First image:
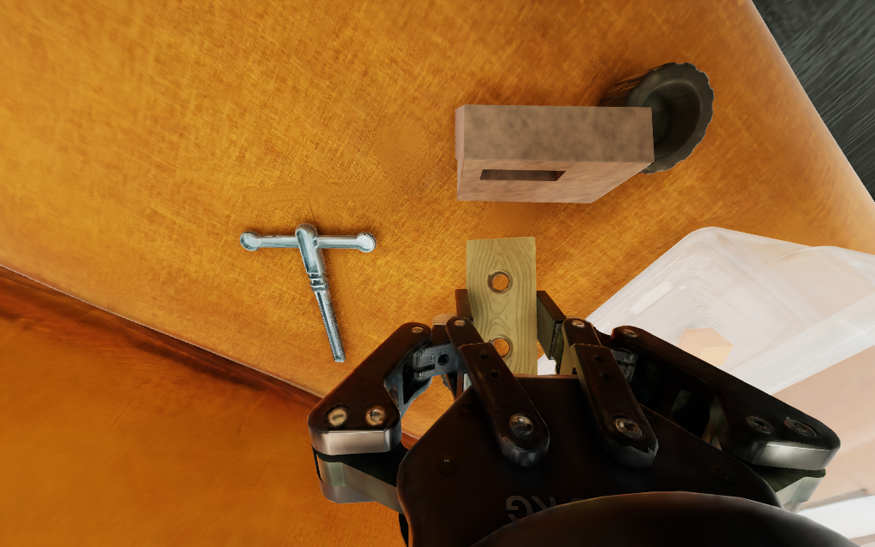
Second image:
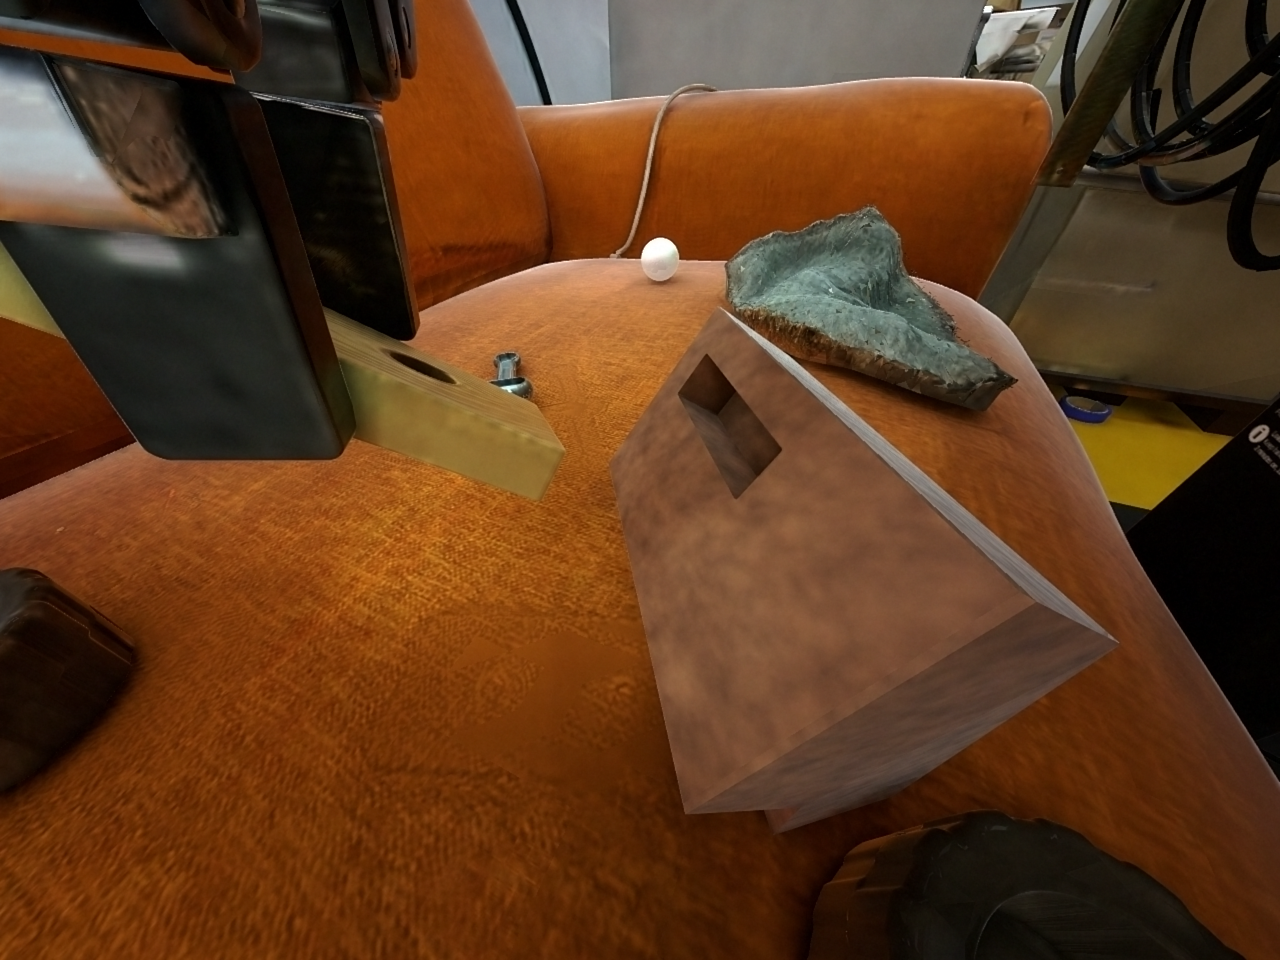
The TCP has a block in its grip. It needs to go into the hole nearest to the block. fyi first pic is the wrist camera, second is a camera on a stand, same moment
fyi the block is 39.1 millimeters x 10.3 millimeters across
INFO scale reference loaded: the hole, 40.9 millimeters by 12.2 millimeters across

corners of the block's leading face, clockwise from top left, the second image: x=536, y=404, x=568, y=452, x=542, y=504, x=519, y=440
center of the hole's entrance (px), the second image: x=718, y=415

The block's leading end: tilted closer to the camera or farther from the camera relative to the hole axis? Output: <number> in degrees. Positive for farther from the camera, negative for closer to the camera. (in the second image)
1
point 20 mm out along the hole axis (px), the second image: x=639, y=372
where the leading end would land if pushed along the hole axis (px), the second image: x=646, y=487
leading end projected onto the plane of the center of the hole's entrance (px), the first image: x=500, y=194
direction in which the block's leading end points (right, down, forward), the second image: [0.81, 0.34, 0.48]
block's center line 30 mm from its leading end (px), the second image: x=384, y=381

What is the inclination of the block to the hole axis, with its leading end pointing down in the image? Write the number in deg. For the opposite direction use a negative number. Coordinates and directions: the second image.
1

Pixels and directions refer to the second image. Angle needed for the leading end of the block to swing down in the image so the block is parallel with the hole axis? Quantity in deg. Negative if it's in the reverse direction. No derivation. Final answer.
-1

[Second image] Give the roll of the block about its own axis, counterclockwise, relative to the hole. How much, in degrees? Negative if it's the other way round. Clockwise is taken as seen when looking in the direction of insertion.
18
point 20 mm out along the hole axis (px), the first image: x=521, y=213
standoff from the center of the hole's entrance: 28.1 mm

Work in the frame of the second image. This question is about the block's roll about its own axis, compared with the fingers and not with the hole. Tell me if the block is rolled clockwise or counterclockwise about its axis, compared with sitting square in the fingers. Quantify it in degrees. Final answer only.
counterclockwise, 18°
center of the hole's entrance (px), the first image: x=520, y=175
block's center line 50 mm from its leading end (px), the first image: x=500, y=325
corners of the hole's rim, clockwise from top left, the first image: x=482, y=169, x=566, y=170, x=556, y=181, x=479, y=179

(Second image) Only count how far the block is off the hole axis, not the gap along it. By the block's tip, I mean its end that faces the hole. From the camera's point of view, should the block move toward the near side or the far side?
Toward the near side.

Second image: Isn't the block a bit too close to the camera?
No
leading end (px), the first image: x=500, y=240
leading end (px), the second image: x=539, y=445
